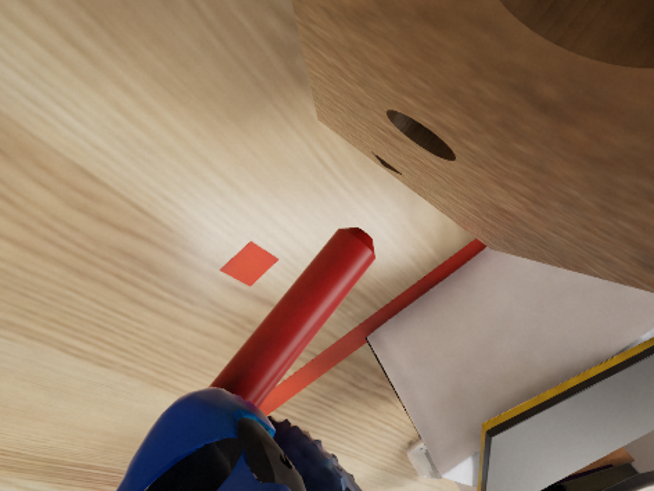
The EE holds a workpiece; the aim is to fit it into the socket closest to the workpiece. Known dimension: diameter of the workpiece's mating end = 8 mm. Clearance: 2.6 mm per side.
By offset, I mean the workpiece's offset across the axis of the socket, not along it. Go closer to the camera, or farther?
Closer.
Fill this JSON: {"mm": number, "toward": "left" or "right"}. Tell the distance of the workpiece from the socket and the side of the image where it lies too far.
{"mm": 2.7, "toward": "right"}
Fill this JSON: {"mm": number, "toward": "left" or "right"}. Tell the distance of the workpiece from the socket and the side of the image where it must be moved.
{"mm": 2.7, "toward": "left"}
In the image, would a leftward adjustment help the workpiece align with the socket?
Yes
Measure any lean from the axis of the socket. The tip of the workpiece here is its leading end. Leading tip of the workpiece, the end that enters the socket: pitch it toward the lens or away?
Toward the lens
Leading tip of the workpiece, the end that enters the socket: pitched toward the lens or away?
Away
